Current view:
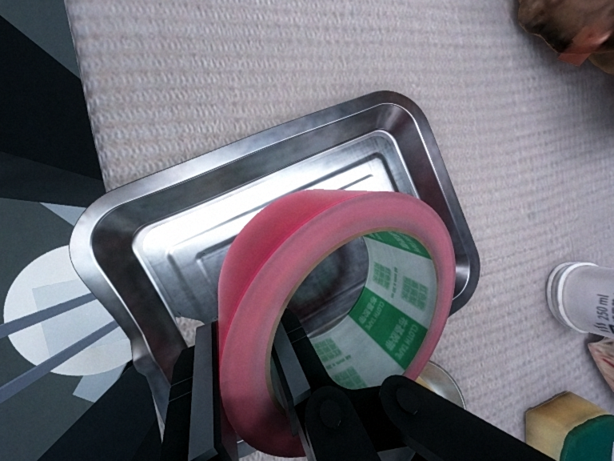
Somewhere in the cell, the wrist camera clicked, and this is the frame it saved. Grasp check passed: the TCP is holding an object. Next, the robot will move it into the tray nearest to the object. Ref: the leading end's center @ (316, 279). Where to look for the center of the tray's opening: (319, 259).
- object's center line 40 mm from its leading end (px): (363, 324)
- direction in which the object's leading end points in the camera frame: [-0.42, -0.21, 0.88]
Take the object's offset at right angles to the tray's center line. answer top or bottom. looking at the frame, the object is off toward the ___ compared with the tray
bottom
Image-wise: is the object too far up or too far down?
Too far down
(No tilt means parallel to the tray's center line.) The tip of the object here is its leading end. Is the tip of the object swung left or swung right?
It's swung left.
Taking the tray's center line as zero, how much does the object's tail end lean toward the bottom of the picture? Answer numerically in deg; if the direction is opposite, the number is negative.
11.8
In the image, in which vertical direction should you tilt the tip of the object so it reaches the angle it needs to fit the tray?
Down
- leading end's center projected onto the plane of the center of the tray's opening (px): (307, 270)
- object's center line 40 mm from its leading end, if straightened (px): (342, 307)
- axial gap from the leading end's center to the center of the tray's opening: 25.6 mm
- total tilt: 18.2°
